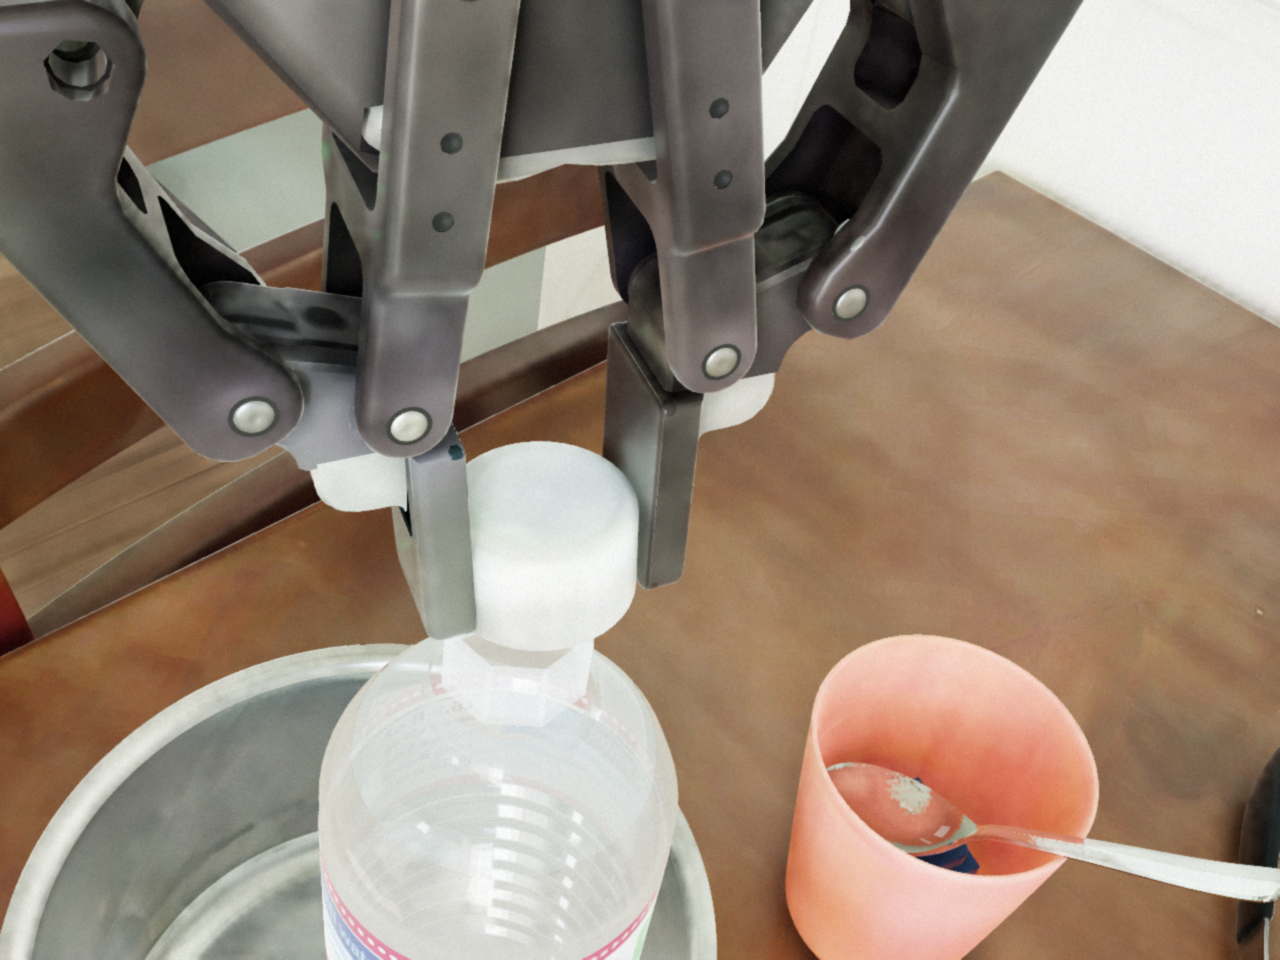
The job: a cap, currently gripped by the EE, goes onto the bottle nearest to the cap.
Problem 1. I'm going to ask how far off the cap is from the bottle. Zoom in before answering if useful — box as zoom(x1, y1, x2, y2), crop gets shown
zoom(390, 470, 700, 780)
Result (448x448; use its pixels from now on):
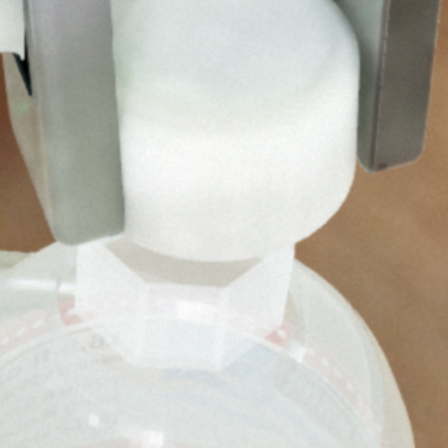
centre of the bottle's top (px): (188, 211)
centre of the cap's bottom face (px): (216, 158)
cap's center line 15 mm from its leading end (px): (217, 55)
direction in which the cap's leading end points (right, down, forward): [-0.05, 0.76, 0.65]
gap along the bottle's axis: 5 mm
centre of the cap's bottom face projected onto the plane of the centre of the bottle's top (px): (213, 186)
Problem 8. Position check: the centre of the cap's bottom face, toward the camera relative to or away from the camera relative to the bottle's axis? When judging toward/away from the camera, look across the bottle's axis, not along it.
away
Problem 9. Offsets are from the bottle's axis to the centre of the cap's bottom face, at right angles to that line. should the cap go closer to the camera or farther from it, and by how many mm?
closer to the camera, 4 mm
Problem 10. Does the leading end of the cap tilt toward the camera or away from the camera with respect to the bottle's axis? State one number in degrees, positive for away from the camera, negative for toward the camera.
-3
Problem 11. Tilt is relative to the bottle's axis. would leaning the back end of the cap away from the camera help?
no
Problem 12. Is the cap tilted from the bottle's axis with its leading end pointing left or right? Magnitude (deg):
right, 5°
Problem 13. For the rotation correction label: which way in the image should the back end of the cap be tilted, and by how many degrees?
Right, 5°
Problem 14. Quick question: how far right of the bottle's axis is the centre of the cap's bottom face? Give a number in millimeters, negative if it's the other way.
2
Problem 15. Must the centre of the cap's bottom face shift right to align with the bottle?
no
